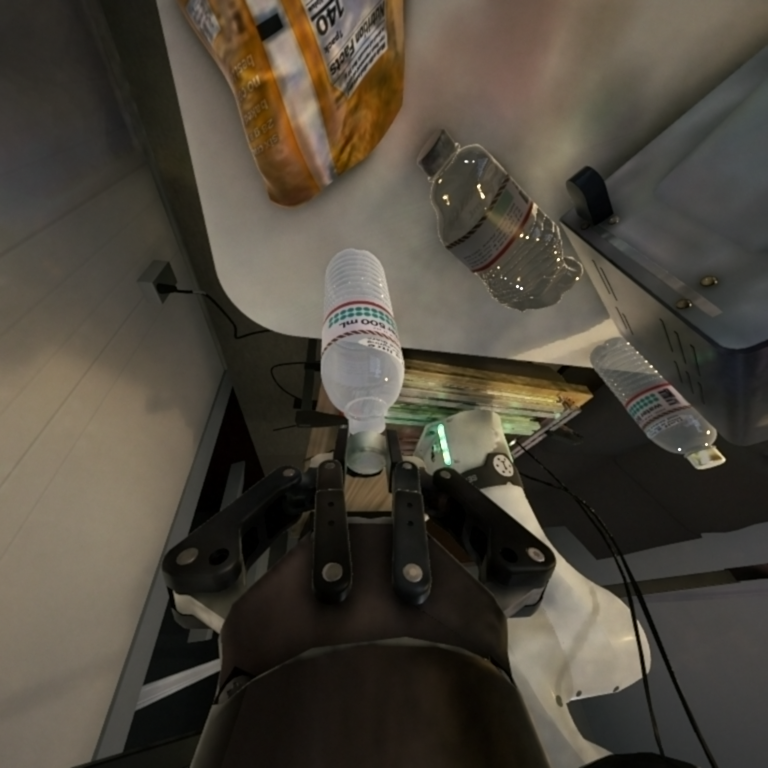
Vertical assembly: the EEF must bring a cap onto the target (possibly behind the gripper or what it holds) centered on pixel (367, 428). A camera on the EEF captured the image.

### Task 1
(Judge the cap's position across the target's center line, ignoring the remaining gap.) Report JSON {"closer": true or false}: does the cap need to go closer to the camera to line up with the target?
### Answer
{"closer": true}
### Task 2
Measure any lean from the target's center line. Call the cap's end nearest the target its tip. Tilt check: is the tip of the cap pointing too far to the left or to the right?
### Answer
right
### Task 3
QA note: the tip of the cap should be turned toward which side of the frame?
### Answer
Left
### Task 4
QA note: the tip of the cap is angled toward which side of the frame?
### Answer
Right
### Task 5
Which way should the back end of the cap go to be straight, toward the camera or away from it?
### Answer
Away from the camera, by 13°.
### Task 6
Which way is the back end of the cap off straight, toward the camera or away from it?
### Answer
Toward the camera, by 13°.
